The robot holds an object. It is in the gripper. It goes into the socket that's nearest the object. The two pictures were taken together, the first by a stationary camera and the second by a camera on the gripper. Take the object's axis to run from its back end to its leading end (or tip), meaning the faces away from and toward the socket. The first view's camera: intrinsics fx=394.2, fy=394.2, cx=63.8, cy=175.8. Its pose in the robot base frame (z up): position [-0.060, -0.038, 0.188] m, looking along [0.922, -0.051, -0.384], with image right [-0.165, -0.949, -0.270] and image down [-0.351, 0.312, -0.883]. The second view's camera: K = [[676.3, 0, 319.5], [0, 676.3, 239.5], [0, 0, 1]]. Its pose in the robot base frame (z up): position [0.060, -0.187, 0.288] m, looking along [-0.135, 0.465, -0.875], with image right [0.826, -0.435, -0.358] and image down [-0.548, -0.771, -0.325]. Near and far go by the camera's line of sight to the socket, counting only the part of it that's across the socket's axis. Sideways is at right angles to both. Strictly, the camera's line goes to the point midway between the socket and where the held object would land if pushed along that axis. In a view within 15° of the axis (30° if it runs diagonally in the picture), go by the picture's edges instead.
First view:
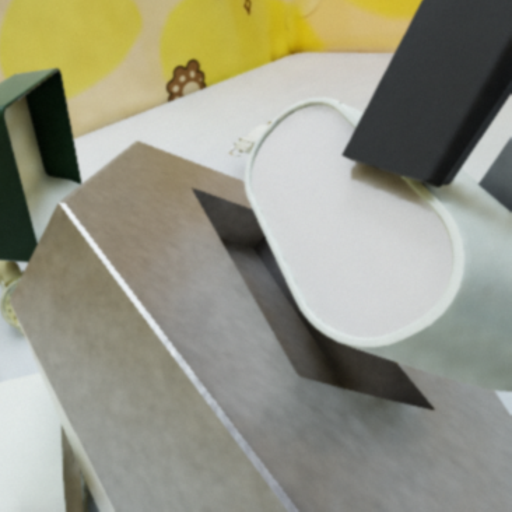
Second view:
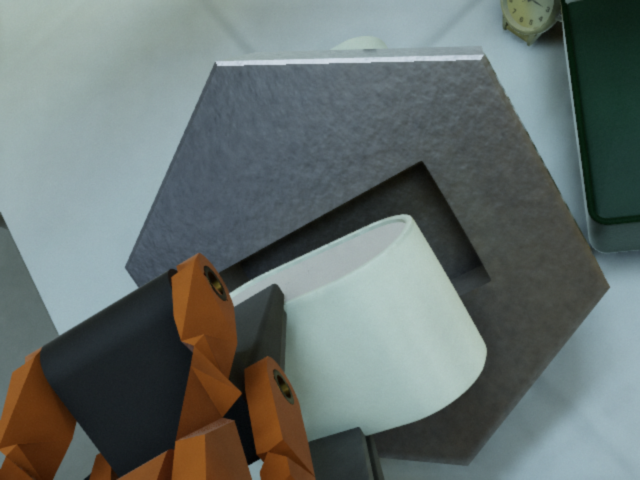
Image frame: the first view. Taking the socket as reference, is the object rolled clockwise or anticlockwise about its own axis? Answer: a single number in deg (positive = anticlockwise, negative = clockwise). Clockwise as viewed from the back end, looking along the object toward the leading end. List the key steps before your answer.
Across its leading end, its midline runs from (288, 206) to (370, 349)
Matched to the socket, that would run from (287, 205) to (371, 349)
So it's rolled about 1° clockwise
Answer: -1

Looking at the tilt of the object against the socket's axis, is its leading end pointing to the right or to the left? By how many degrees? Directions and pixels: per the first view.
left, 8°

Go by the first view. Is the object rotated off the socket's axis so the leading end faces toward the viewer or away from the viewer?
away

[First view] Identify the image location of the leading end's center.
(322, 265)

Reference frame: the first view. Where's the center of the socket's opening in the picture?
(286, 274)

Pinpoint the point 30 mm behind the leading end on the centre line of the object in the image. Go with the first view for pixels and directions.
(413, 200)

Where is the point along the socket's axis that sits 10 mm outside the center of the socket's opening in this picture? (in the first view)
(307, 251)

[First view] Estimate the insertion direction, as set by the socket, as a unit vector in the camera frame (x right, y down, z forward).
[-0.39, 0.79, 0.47]

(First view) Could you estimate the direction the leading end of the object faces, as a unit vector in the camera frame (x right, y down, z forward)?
[-0.40, 0.70, 0.59]

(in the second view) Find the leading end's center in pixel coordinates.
(349, 306)

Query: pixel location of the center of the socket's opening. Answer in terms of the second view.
(349, 277)

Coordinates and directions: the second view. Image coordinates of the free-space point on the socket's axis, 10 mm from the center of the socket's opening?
(344, 289)

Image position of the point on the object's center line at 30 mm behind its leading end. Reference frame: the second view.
(318, 360)

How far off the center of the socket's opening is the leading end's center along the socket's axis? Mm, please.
8.2 mm

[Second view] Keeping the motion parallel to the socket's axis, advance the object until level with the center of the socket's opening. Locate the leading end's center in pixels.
(353, 295)

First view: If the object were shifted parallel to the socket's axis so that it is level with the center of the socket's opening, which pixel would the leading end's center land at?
(304, 283)

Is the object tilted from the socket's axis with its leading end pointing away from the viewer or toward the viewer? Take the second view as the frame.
toward

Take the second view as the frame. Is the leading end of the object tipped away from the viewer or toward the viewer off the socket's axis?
toward
